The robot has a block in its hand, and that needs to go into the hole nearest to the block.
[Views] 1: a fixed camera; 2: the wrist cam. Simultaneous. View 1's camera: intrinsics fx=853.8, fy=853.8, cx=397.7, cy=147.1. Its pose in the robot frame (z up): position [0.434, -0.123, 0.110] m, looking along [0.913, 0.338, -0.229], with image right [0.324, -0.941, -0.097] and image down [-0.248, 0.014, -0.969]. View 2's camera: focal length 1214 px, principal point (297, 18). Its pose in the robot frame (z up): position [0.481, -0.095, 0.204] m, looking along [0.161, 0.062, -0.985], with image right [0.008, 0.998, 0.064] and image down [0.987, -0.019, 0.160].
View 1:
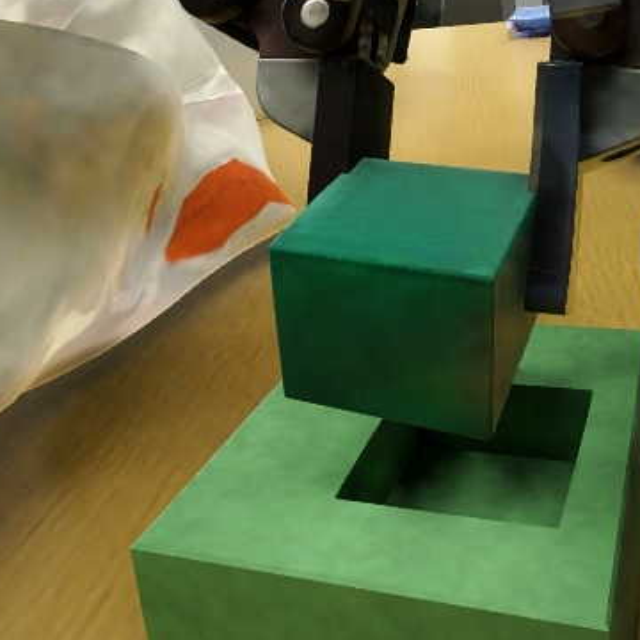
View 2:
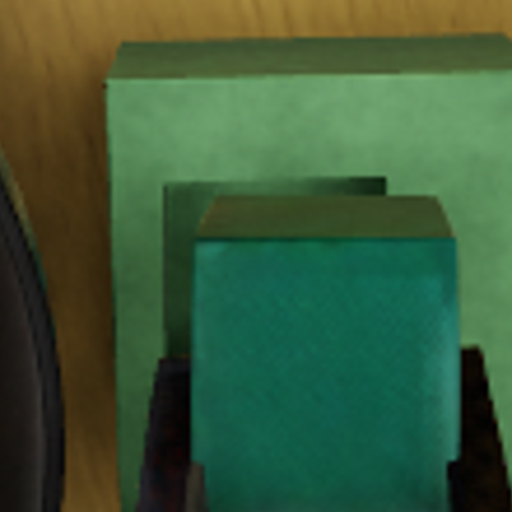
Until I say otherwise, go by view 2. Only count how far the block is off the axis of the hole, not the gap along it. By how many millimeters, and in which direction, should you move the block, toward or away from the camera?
3 mm away from the camera

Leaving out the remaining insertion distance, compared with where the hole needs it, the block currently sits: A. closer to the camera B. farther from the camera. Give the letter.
A

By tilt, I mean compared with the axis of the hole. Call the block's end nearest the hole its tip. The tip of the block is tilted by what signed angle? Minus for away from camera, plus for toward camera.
-6°

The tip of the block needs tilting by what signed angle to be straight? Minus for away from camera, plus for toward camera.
+6°

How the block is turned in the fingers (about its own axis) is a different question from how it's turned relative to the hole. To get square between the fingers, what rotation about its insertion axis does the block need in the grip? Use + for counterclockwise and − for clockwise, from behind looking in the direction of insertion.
3°

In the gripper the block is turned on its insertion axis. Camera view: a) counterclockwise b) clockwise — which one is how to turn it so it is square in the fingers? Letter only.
a

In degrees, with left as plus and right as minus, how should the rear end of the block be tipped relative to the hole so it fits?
-6°

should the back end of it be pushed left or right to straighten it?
right
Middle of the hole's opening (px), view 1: (473, 440)
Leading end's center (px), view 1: (420, 351)
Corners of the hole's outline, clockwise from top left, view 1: (409, 375), (593, 390), (562, 530), (331, 498)
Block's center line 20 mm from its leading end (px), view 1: (419, 233)
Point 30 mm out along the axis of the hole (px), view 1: (458, 263)
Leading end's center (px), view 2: (326, 319)
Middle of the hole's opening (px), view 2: (276, 298)
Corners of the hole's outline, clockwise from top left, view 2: (160, 182), (389, 176), (388, 409), (166, 417)
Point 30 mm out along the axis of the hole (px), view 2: (287, 391)
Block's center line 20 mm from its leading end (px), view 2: (322, 372)
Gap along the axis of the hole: 0.017 m
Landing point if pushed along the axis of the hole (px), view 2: (316, 273)
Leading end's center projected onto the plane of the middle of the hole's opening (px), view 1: (430, 449)

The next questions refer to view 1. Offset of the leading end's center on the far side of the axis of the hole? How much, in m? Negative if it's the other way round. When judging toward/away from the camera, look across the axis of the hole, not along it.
-0.002
